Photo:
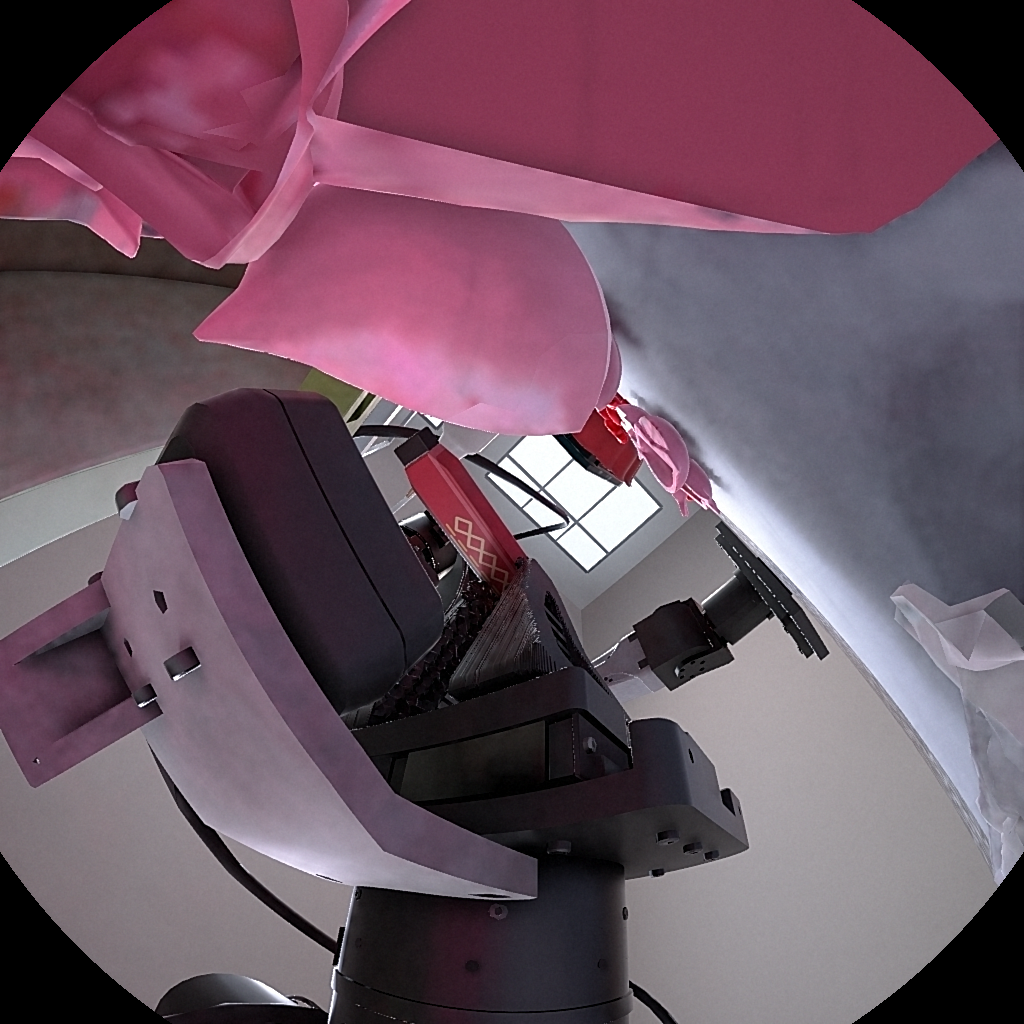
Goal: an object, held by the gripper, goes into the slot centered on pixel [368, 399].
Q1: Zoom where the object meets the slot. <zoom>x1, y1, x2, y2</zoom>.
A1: <zoom>240, 310, 550, 620</zoom>
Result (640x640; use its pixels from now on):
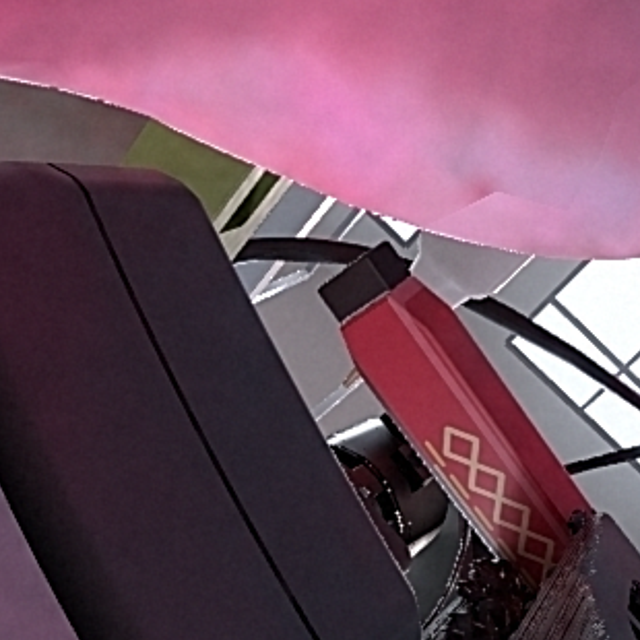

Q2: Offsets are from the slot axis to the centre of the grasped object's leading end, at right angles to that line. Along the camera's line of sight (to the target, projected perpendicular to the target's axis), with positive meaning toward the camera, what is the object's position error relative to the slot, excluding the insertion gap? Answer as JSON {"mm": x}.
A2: {"mm": -12.3}

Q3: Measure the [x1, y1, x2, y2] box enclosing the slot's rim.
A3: [216, 134, 315, 235]

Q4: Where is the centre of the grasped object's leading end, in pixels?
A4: (350, 263)

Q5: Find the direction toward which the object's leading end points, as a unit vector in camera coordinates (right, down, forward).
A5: [-0.55, -0.79, -0.27]

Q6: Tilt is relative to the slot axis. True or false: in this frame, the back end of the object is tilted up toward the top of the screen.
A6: False

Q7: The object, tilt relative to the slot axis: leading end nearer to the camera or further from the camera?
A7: Nearer

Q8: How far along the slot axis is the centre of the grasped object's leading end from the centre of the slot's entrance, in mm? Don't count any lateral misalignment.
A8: 16.0 mm

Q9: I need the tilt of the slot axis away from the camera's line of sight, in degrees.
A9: 75°

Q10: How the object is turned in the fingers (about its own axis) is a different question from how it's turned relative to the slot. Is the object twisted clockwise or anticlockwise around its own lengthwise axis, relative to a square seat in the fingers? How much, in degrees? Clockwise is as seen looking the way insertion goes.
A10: Anticlockwise, 15°

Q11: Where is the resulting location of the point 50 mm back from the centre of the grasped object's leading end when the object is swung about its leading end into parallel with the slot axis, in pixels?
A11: (577, 473)

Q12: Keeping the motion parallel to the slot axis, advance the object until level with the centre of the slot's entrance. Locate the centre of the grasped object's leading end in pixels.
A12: (279, 197)

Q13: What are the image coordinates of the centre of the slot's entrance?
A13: (265, 183)

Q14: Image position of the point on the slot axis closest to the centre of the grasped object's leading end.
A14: (343, 255)

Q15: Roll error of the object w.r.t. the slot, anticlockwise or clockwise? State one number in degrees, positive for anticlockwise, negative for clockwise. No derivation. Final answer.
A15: 20
